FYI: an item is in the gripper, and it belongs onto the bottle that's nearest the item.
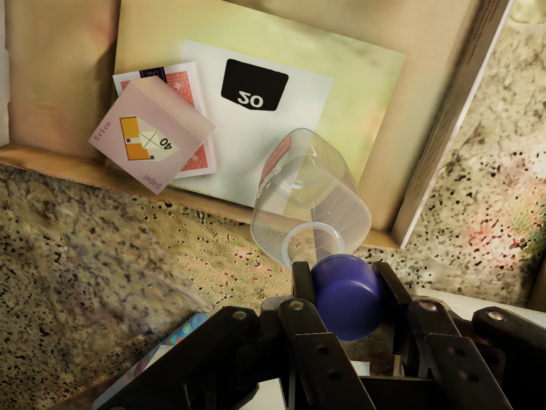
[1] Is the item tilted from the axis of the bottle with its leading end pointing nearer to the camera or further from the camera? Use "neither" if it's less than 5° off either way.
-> neither
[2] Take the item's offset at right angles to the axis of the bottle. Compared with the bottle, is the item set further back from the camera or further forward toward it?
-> Further forward
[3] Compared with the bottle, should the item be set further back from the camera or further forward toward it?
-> Further back
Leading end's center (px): [340, 282]
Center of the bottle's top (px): [314, 269]
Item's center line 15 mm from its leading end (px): [345, 303]
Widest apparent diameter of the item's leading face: 68 px
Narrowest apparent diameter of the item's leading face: 57 px
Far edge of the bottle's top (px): [318, 290]
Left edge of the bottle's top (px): [290, 273]
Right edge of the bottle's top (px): [339, 266]
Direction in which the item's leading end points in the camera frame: [0.02, -0.35, 0.94]
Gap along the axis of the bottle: 15.0 mm
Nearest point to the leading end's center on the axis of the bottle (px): [316, 288]
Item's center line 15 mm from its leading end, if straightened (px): [344, 303]
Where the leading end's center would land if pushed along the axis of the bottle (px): [336, 264]
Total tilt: 2.0°
